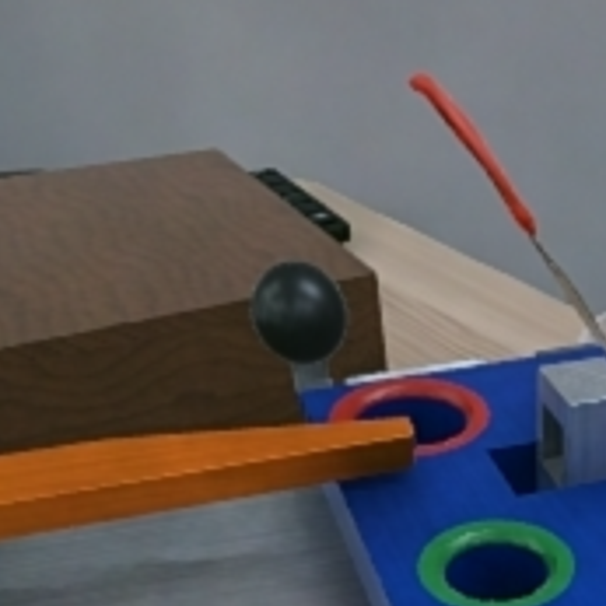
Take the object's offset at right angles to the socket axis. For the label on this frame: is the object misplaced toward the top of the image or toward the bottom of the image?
Top

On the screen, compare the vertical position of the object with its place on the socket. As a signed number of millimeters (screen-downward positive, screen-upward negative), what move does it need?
+4.8 mm

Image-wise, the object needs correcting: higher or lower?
Lower
